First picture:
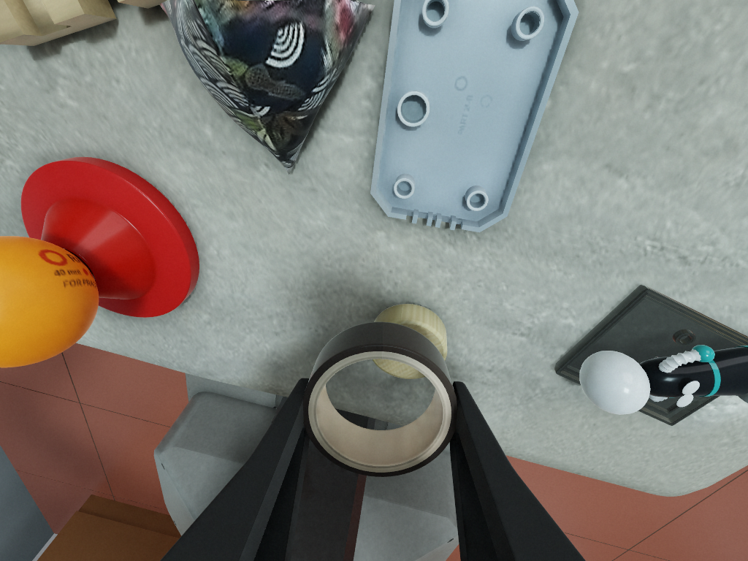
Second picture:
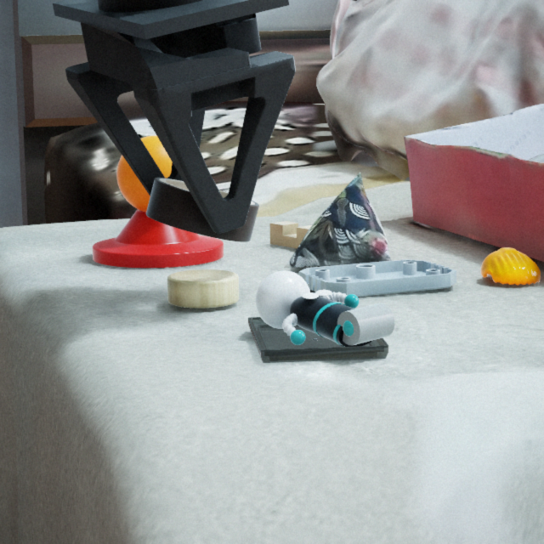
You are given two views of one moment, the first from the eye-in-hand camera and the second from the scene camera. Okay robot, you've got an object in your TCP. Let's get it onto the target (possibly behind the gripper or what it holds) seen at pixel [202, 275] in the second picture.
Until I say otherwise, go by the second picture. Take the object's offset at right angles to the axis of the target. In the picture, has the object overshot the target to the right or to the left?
It has overshot to the left.

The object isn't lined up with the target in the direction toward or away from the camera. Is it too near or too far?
Too far

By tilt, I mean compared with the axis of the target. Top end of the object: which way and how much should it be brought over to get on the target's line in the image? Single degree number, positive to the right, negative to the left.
-16°
